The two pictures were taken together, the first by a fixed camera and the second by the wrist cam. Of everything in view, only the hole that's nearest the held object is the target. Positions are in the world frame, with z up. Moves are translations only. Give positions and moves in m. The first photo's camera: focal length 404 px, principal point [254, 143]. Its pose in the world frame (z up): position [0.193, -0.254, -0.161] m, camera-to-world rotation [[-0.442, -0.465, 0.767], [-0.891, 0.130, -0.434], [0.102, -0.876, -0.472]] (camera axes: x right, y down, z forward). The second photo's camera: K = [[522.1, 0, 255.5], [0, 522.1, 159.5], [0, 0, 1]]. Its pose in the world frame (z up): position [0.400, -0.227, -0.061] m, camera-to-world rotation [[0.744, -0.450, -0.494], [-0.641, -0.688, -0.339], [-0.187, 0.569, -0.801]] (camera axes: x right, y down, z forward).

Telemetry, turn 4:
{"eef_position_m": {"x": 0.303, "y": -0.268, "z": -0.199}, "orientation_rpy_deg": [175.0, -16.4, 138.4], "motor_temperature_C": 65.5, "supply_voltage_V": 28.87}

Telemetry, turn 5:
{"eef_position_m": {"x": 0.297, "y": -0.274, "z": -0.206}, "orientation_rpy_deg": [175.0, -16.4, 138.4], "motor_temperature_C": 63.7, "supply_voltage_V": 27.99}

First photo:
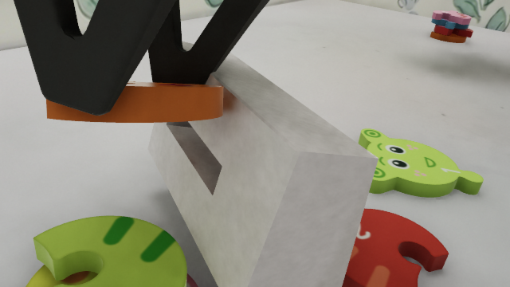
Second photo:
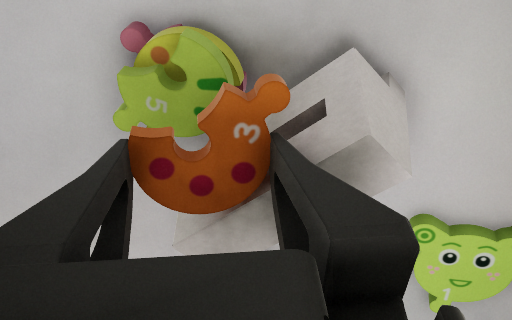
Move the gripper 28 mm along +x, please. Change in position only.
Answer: {"x": 0.028, "y": 0.000, "z": 0.000}
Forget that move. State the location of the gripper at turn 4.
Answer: {"x": 0.303, "y": -0.268, "z": -0.199}
